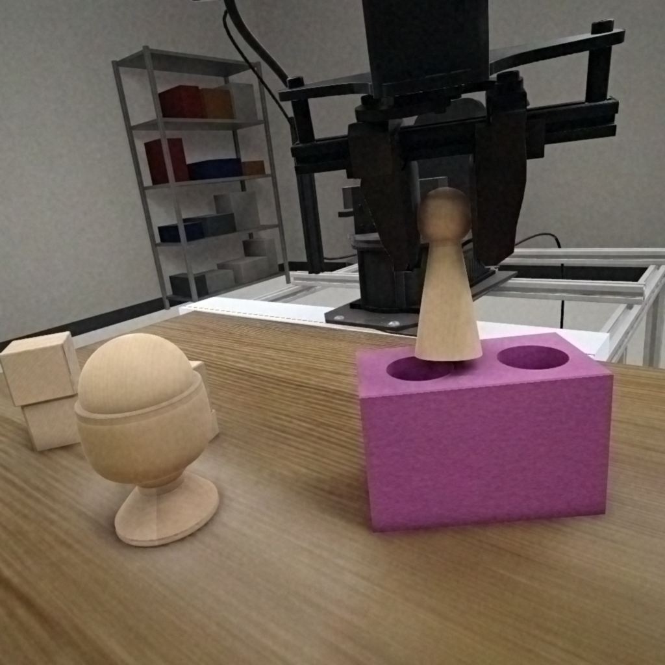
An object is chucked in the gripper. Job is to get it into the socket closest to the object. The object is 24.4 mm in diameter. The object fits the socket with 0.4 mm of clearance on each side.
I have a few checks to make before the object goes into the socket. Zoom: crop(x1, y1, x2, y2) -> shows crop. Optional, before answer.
crop(330, 120, 610, 400)
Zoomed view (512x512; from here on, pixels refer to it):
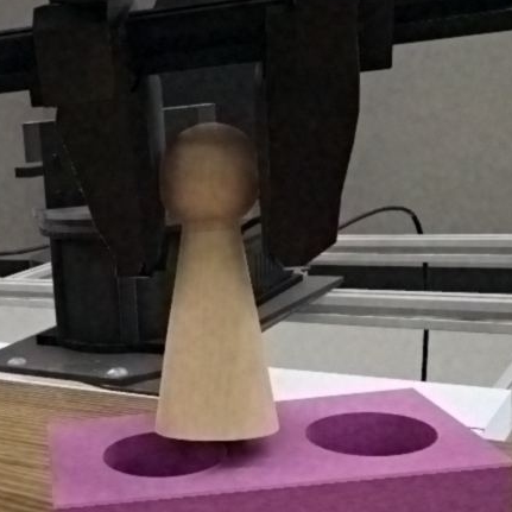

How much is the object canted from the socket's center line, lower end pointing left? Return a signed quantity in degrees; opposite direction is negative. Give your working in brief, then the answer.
Lower end at (216, 430)
50 mm back along its center line: (209, 177)
If it were straight, that would be at (204, 178)
The difference has a component of 6.3 px right
At about 5.39 px/mm, that's 6.3 / 5.39 = 1.2 mm
Its top leans asin(1.2 / 50) = 1° that way, so its lower end points left
=> +1

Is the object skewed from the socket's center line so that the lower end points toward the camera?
yes

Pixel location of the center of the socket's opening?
(163, 452)

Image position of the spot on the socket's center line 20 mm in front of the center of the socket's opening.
(158, 359)

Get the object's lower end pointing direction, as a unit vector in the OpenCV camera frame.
[0.05, 0.99, 0.12]

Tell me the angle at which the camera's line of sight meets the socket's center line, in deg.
68°

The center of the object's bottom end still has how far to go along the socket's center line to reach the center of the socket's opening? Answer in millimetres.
4.7 mm

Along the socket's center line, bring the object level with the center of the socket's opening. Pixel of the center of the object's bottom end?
(217, 451)

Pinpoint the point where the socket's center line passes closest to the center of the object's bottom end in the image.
(162, 431)
